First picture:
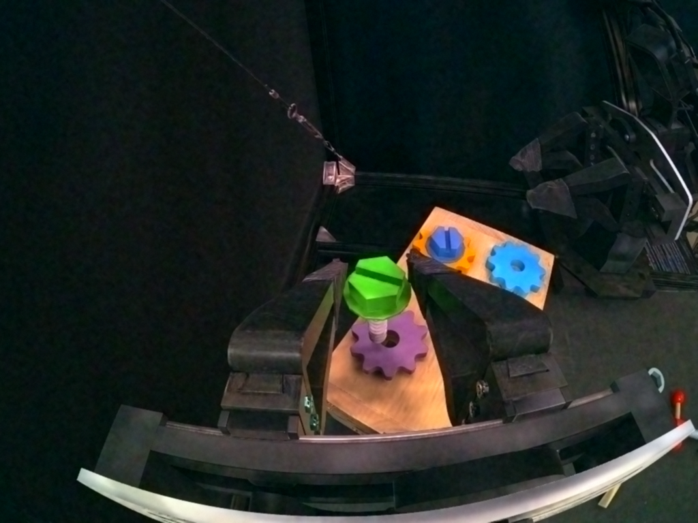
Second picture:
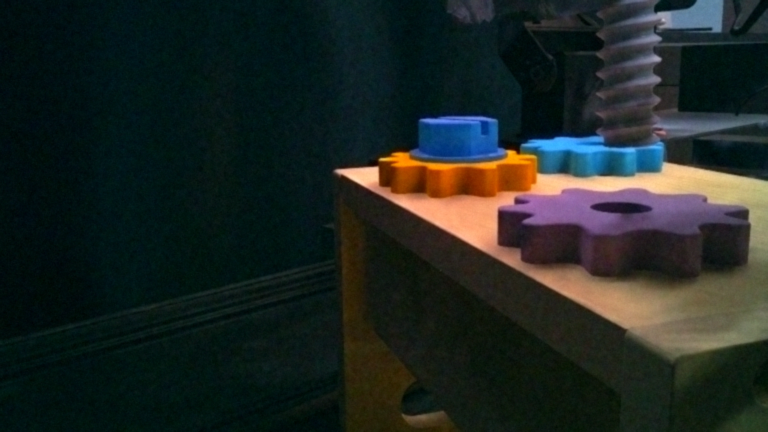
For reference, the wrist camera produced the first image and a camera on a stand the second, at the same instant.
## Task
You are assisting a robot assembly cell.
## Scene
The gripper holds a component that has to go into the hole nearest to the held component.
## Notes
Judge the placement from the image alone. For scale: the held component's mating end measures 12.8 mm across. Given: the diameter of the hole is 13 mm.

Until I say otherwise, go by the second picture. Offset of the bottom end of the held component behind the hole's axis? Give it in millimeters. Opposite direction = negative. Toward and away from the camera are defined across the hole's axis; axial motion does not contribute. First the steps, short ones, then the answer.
The second picture: lower end at (630, 146), hole at (620, 207)
The first picture: lower end at (377, 336), hole at (389, 338)
Let g be the gap along the axis, d the offset away from the second picture's camera, and s the offset to the right in the second picture
s ≈ 1.5 mm
In the second picture it looks 12.8 mm out along the axis: 0.98 g + 0.19 d = 12.8
In the first picture it looks -7.5 mm across the axis (right is positive): 0.88 d + 0.47 s = -7.5
Solving: g = 14.9 mm, d = -9.3 mm
So: -9.3
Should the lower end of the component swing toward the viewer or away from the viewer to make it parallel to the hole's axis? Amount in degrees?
1 degree away
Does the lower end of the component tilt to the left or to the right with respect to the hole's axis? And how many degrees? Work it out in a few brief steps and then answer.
Lower end at (630, 146)
20 mm back along its center line: (632, 47)
If it were straight, that would be at (635, 47)
The difference has a component of 3.1 px to the left
At about 5.21 px/mm, that's 3.1 / 5.21 = 0.6 mm
Its rear end leans asin(0.6 / 20) = 2° that way, so its lower end points to the right
So: 2 degrees right
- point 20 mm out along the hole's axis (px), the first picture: (390, 325)
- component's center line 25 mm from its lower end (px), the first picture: (377, 315)
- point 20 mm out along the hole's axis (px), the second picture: (624, 117)
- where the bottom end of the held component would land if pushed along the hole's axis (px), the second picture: (627, 216)
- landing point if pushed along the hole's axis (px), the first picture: (377, 345)
